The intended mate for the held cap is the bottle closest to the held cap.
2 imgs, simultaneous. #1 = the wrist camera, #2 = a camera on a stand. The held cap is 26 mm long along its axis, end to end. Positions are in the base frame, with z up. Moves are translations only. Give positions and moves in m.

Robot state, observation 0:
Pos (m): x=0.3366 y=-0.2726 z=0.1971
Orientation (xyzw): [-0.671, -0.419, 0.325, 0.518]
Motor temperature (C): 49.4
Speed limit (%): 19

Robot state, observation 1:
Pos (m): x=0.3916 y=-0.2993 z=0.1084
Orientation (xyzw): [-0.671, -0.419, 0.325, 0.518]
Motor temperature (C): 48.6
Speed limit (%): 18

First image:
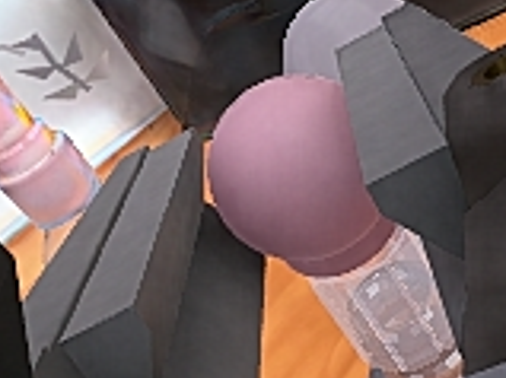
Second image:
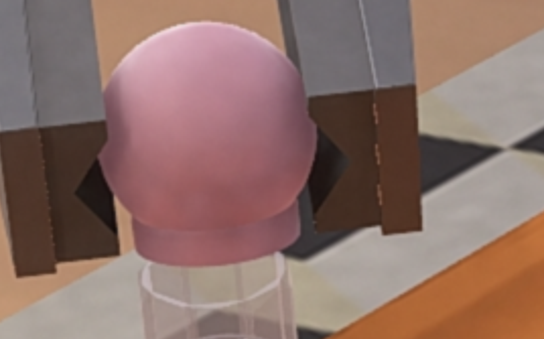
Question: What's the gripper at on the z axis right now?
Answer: 0.1084

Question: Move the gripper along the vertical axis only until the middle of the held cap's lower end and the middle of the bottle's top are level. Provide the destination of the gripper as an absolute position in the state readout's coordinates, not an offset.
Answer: x=0.3916 y=-0.2993 z=0.1044
